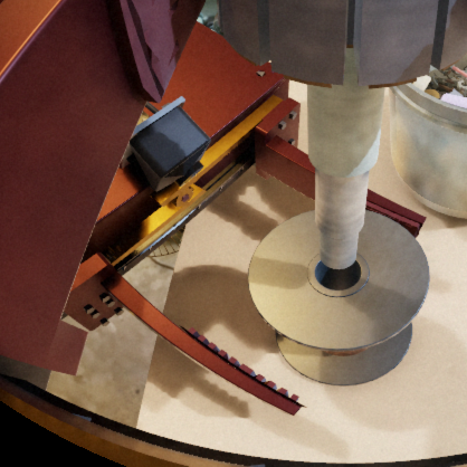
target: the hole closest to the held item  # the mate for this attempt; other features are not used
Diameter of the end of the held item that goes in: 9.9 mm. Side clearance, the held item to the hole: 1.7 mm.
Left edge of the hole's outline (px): (315, 272)
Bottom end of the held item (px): (337, 257)
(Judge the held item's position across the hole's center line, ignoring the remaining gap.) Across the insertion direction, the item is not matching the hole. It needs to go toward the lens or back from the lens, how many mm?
Back from the lens, 2.1 mm.
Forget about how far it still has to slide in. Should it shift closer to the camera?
No
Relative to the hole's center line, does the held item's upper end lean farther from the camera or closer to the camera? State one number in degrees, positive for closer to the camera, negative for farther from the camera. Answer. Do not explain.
-3
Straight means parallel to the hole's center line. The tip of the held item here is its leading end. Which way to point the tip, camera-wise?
Away from the camera.
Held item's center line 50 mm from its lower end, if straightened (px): (328, 145)
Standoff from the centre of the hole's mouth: 14.6 mm
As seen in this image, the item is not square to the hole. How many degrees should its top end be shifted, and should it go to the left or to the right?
4 degrees, to the left
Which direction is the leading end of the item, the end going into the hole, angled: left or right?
left
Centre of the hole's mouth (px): (338, 271)
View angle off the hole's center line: 26°
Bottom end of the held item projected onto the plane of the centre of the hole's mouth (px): (339, 277)
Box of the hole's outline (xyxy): [315, 254, 361, 290]
